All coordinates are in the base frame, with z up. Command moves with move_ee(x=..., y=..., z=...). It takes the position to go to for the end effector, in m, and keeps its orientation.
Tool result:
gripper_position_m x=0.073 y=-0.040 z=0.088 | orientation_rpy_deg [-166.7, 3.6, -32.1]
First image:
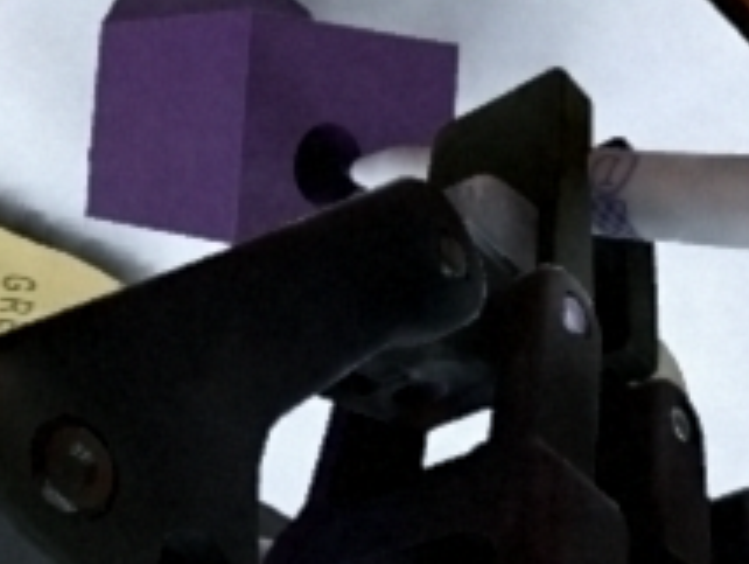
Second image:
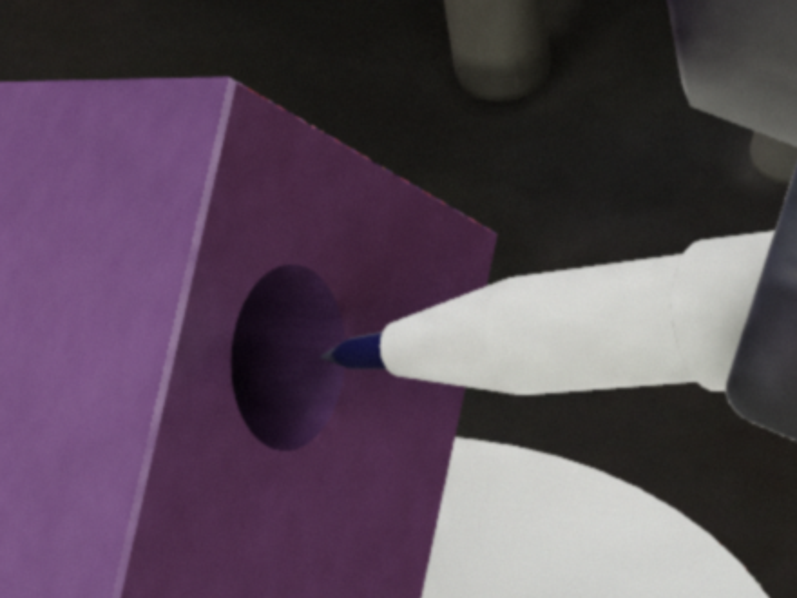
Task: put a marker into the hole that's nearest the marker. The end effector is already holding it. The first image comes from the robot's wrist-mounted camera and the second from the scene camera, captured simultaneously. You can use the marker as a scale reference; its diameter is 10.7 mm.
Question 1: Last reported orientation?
[-166.7, 3.6, -32.1]
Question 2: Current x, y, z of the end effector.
x=0.073 y=-0.040 z=0.088
